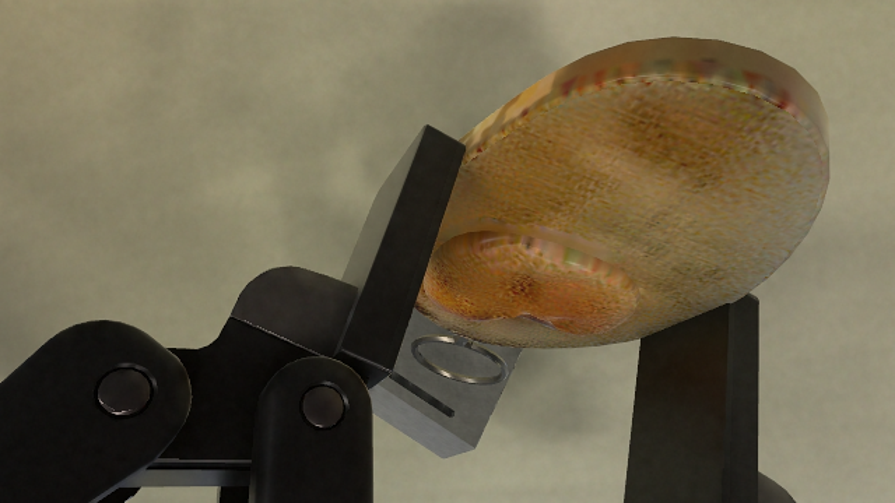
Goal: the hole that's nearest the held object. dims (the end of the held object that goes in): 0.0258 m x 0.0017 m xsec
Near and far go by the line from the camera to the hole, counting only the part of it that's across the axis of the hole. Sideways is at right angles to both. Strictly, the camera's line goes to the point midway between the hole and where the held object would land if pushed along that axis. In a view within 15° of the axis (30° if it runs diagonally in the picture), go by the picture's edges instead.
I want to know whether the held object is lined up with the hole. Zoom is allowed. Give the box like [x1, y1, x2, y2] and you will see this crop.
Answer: [330, 153, 680, 503]
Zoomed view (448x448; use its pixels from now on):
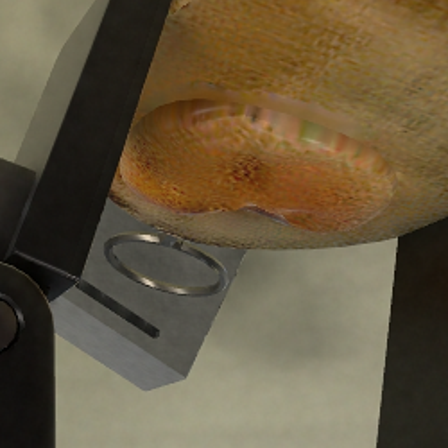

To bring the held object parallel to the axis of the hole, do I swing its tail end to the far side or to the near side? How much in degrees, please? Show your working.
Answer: Leading end at [142, 281]
50 mm back along its center line: [250, 206]
If it were straight, that would be at [250, 213]
The difference has a component of 3.9 px to the far side
At about 5.16 px/mm, that's 3.9 / 5.16 = 0.8 mm
Its tail end leans asin(0.8 / 50) = 1° that way, so its leading end points to the near side
=> Near side, 1°

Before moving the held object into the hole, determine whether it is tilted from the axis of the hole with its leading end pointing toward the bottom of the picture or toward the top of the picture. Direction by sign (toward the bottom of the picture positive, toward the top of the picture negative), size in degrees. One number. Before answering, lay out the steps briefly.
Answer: Leading end at [142, 281]
50 mm back along its center line: [250, 206]
If it were straight, that would be at [250, 213]
The difference has a component of 6.0 px toward the top of the picture
At about 6.2 px/mm, that's 6.0 / 6.2 = 1.0 mm
Its tail end leans asin(1.0 / 50) = 1° that way, so its leading end points toward the bottom of the picture
=> +1

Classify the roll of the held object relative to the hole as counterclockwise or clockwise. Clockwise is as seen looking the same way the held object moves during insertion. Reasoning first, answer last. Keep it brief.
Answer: Across its leading end, its midline runs from [117, 271] to [166, 291]
Matched to the hole, that would run from [119, 266] to [164, 296]
So it's rolled about 11° counterclockwise
=> Counterclockwise

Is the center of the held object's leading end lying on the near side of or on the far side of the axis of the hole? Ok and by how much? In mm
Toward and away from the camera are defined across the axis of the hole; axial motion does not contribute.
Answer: Far side, 3.5 mm

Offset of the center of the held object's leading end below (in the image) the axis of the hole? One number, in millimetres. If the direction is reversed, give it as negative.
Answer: -0.6
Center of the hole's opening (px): [110, 303]
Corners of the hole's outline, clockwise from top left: [64, 266], [161, 331], [156, 341], [58, 275]
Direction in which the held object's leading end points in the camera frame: [-0.36, 0.40, 0.84]
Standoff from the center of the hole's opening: 13.1 mm
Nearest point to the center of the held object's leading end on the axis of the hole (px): [130, 291]
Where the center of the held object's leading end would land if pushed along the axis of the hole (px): [121, 294]
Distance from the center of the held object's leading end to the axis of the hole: 3.5 mm
